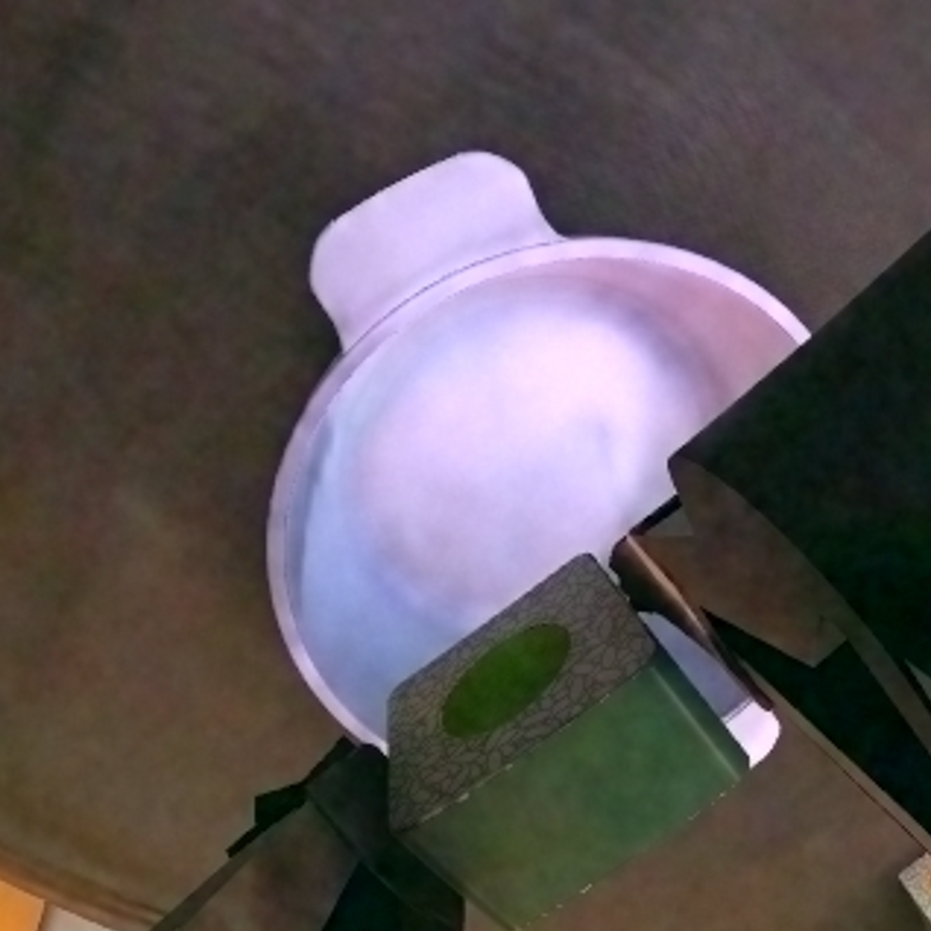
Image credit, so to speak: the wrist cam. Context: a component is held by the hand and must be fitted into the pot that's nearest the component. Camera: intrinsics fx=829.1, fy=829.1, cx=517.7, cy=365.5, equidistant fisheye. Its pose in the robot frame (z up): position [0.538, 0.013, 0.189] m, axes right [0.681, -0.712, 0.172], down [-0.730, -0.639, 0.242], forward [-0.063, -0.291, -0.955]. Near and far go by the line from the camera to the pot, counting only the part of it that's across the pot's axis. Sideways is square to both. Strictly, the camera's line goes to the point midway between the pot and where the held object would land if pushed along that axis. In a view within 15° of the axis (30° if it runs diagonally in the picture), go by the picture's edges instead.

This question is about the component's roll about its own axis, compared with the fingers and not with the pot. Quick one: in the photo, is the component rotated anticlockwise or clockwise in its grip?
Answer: It's rotated clockwise in its grip.
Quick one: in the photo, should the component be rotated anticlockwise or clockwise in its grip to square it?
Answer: It should be rotated anticlockwise in its grip.
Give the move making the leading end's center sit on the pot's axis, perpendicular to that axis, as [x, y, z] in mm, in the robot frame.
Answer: [12.3, -13.9, 0.0]
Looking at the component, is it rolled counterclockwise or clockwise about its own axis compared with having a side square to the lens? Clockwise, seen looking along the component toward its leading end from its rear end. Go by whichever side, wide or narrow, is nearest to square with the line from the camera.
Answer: counterclockwise
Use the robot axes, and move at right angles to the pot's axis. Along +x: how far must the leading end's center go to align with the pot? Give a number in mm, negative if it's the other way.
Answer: 12.3
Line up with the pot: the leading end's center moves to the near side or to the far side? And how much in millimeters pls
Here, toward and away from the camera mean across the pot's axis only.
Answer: far side, 7.3 mm
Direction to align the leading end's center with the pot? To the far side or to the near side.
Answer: far side
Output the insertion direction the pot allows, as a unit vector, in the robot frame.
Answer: [0.00, 0.00, -1.00]
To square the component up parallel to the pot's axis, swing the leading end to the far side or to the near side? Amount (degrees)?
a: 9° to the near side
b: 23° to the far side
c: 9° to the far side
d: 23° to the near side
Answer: a
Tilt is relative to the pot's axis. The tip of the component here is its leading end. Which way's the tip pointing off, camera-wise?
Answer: Away from the camera.
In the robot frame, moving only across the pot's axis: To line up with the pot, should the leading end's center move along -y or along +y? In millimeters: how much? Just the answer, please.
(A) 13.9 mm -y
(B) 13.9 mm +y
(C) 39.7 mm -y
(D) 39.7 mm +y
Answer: A
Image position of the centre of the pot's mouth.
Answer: [590, 561]
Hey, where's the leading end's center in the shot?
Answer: [527, 670]
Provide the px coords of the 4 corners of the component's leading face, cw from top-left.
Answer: [388, 689], [583, 548], [660, 647], [474, 779]
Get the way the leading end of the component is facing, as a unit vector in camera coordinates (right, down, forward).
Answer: [-0.14, -0.09, 0.99]
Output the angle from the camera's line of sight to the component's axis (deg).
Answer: 27°
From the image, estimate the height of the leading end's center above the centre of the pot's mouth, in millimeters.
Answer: 34.2 mm
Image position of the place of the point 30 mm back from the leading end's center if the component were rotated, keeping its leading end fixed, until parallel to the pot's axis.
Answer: [572, 807]
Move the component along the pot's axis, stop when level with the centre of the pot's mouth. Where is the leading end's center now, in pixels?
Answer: [493, 566]
